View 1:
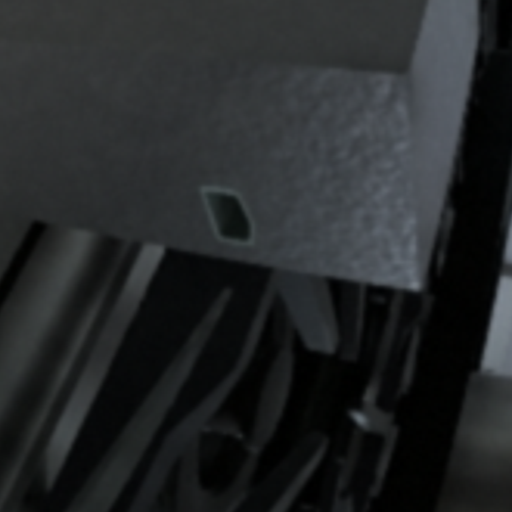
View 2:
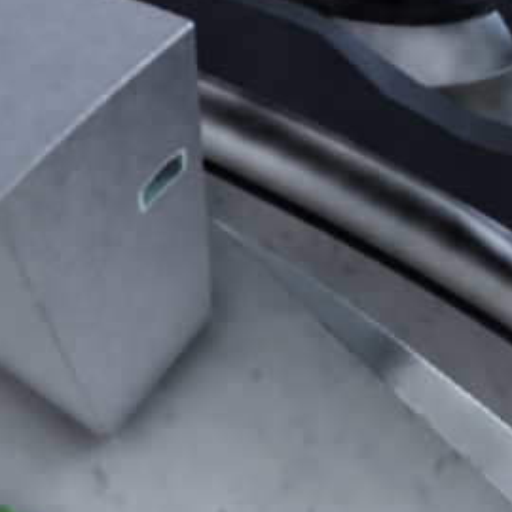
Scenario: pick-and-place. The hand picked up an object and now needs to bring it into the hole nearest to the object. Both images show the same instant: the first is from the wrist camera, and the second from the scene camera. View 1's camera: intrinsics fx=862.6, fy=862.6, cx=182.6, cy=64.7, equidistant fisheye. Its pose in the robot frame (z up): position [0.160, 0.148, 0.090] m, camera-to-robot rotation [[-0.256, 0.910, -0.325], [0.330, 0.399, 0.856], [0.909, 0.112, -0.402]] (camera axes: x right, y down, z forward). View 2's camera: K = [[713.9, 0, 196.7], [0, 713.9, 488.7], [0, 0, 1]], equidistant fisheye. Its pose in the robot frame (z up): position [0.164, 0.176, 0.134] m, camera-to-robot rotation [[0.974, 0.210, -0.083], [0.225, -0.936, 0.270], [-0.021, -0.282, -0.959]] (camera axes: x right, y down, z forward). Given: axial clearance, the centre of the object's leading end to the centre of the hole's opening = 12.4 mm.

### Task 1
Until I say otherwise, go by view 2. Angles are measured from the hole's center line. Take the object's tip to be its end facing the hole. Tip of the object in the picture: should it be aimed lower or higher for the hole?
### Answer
lower
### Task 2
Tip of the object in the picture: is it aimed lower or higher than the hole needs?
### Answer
higher
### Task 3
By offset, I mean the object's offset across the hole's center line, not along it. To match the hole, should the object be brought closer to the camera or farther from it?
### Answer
Farther
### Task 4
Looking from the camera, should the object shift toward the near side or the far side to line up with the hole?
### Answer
Far side
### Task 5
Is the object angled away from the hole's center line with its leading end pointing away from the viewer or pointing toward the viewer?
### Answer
toward
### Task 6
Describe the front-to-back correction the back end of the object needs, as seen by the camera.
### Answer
Leaning toward the camera
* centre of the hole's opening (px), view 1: (230, 217)
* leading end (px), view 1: (229, 288)
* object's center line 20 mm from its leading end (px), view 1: (130, 450)
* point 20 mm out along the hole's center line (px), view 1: (165, 363)
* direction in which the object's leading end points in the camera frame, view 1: [0.47, -0.62, 0.63]
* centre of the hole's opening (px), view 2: (162, 178)
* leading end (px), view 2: (211, 219)
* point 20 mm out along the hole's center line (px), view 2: (281, 244)
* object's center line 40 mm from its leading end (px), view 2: (465, 419)
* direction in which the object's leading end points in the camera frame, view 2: [-0.76, -0.64, 0.09]
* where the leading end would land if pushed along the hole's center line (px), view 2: (134, 177)
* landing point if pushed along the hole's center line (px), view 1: (267, 195)
